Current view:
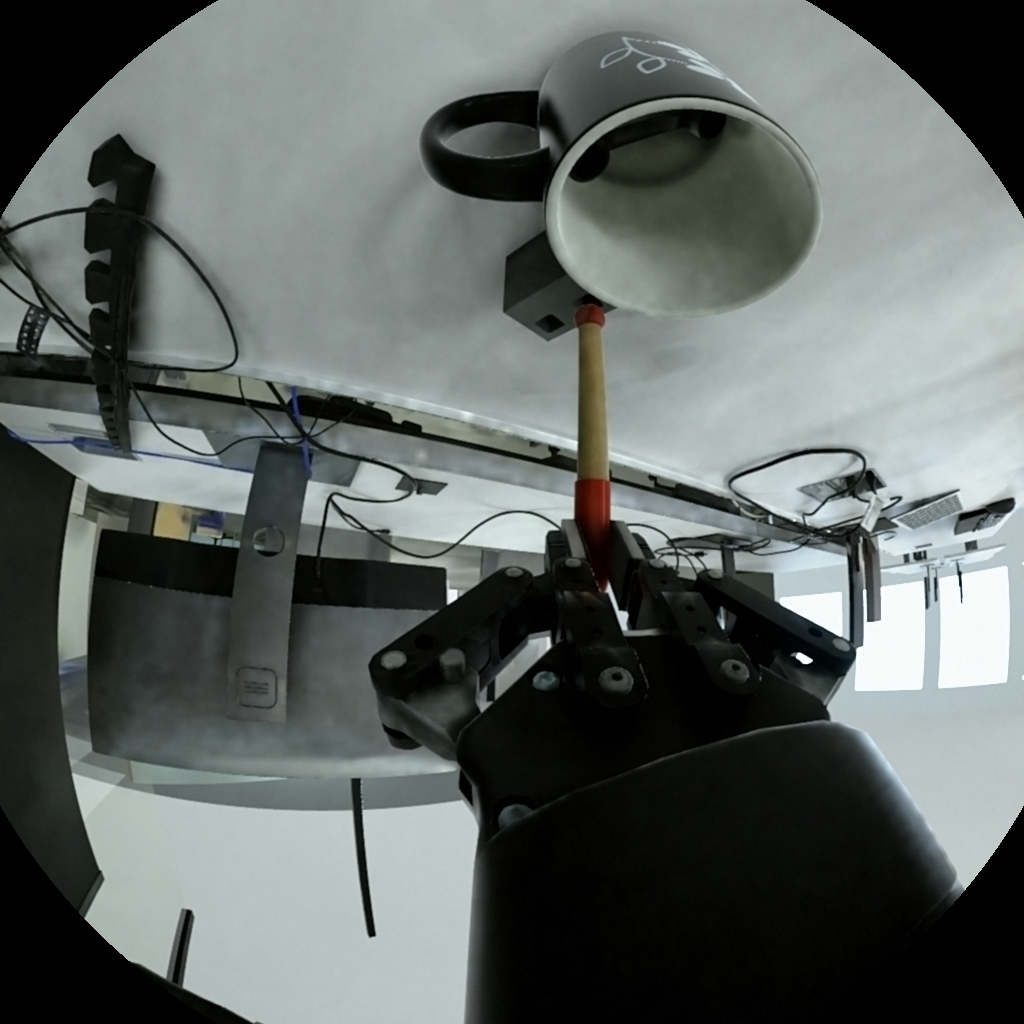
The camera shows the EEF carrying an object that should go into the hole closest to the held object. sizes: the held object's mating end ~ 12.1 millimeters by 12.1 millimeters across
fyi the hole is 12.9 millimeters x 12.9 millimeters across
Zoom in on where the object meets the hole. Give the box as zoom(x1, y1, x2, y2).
zoom(510, 230, 650, 370)
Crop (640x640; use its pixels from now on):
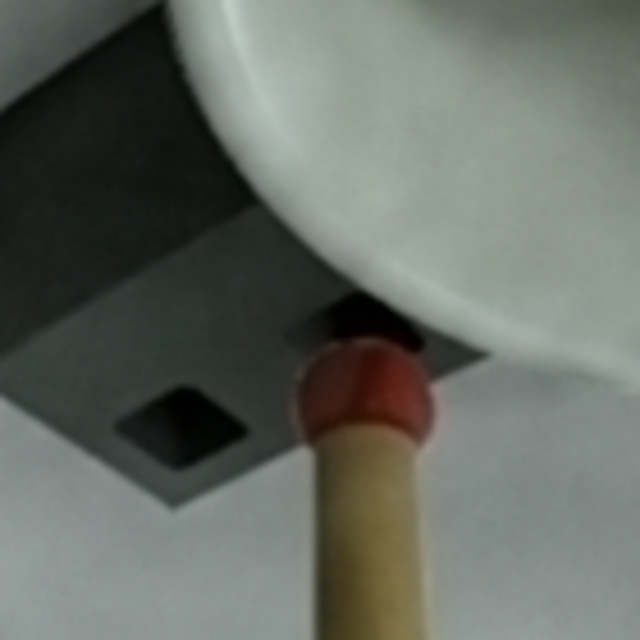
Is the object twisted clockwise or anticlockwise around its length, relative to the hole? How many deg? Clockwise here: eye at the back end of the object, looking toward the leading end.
clockwise, 1 deg
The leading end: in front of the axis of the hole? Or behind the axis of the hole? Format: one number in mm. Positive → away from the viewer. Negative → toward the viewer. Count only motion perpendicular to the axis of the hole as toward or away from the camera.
-7.5
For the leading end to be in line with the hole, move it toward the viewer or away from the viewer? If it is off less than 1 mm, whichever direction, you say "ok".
away
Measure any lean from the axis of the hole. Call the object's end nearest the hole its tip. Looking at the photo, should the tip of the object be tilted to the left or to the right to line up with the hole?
To the left.
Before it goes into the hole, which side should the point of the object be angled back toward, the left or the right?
It should be angled back toward the left.
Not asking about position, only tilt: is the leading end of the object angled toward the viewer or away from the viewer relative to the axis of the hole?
toward
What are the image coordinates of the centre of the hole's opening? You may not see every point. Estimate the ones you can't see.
(354, 339)
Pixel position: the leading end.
(362, 359)
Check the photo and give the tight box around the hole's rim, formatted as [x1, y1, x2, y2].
[274, 285, 433, 389]
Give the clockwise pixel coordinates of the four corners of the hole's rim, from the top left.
(274, 333), (365, 285), (433, 345), (343, 389)
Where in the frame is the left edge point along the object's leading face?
(308, 360)
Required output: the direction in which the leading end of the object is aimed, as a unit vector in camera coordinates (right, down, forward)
[0.04, -0.99, 0.10]
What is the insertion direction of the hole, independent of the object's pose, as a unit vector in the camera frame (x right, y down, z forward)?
[0.03, -0.97, 0.23]
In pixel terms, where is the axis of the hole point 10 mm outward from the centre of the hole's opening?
(360, 403)
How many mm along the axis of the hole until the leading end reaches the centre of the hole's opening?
10.0 mm
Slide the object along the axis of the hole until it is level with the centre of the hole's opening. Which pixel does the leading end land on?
(356, 294)
